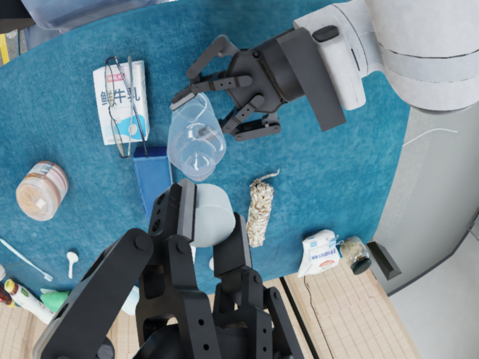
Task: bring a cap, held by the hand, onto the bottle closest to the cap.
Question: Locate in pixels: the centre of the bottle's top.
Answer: (198, 167)

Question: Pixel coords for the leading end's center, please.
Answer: (201, 206)

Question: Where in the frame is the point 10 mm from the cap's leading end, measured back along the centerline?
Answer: (203, 218)

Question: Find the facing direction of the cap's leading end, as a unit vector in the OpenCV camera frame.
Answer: [-0.24, -0.57, 0.79]

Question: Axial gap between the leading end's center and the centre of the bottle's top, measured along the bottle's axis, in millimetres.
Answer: 58.0 mm

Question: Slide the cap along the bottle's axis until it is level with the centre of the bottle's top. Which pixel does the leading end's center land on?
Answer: (195, 159)

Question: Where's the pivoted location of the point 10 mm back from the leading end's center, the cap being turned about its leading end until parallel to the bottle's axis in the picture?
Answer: (203, 218)

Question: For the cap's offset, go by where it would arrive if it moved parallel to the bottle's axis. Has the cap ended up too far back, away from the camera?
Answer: No

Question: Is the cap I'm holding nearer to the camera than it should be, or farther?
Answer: It's nearer than it should be.

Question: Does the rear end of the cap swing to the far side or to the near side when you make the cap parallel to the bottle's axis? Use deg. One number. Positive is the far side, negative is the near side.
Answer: -1

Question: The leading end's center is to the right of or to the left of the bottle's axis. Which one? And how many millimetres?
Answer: left, 2.0 mm

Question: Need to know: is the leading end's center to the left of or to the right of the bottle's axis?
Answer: left

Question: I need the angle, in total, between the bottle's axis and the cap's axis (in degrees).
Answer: 1 degree
